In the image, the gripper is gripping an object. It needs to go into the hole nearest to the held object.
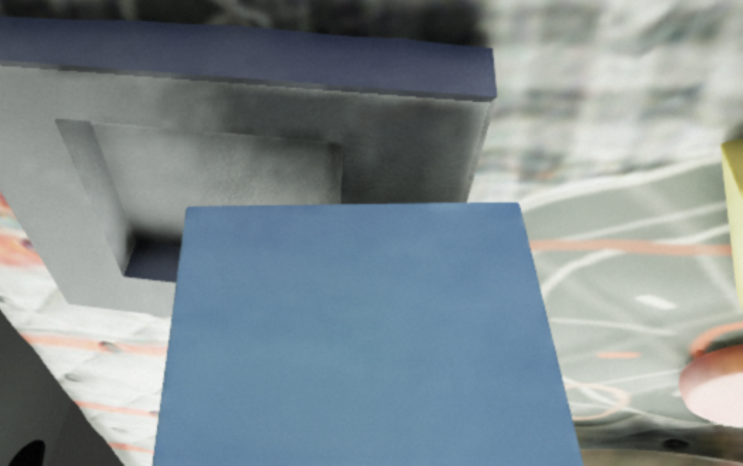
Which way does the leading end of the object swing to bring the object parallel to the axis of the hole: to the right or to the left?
Right
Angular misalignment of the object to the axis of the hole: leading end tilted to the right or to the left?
Left
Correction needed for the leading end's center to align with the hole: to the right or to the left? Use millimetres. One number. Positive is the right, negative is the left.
-32
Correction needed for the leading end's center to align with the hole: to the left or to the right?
Left
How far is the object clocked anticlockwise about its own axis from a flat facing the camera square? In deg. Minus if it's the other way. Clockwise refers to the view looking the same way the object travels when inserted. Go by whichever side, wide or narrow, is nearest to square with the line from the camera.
-3
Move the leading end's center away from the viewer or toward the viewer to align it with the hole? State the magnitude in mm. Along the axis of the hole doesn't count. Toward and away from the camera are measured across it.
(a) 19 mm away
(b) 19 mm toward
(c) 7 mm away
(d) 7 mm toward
c
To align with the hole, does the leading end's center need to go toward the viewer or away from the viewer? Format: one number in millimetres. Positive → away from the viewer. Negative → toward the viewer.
7
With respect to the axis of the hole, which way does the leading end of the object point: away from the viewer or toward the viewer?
Toward
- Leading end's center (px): (345, 280)
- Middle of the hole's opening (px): (213, 221)
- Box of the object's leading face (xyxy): [185, 200, 520, 335]
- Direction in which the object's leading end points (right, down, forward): [0.01, -0.81, 0.59]
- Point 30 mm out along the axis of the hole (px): (180, 336)
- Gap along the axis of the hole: 13 mm
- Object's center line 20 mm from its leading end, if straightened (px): (336, 367)
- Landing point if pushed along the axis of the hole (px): (351, 232)
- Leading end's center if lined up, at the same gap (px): (200, 267)
